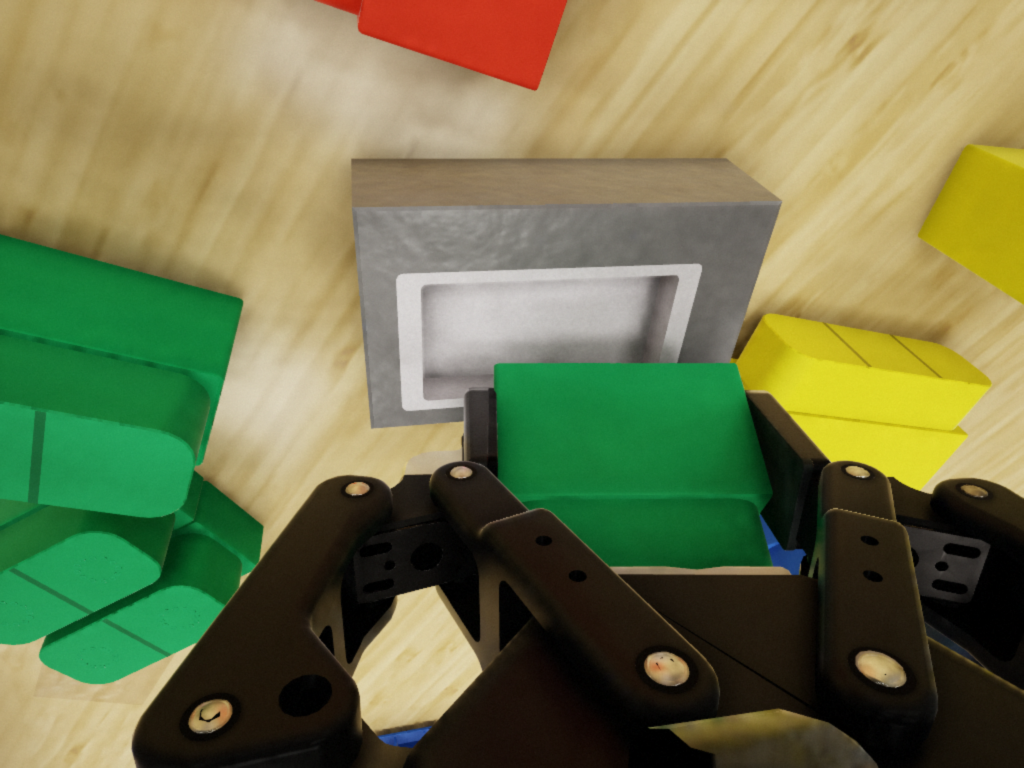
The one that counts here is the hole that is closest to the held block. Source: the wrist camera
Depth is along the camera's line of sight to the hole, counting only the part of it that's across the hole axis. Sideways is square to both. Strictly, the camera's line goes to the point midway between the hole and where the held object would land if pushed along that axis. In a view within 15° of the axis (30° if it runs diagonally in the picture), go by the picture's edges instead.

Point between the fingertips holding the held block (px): (613, 418)
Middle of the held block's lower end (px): (608, 398)
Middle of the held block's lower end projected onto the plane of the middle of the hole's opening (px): (596, 374)
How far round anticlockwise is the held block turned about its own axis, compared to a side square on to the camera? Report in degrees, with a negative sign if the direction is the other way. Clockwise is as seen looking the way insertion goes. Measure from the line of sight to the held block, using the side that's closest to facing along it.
-13
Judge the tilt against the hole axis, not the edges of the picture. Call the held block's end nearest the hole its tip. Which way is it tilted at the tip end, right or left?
right
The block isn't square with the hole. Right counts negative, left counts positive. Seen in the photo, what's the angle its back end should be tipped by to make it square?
-15°
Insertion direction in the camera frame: [-0.19, -0.60, 0.77]
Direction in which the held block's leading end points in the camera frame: [-0.02, -0.80, 0.60]
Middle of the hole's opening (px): (548, 339)
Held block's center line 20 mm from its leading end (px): (616, 461)
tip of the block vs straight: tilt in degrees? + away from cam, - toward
-10°
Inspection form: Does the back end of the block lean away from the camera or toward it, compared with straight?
The back end leans 10° away from the camera.
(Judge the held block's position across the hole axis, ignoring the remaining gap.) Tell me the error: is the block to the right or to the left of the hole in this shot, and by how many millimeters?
To the right, 8 millimeters
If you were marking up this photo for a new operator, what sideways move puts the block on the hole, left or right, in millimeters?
Left, 8 mm
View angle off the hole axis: 37°
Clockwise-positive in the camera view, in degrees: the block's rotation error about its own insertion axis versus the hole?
-4°
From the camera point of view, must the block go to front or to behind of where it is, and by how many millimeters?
To front, 19 mm
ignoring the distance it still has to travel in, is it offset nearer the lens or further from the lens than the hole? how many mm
further from the lens, 19 mm
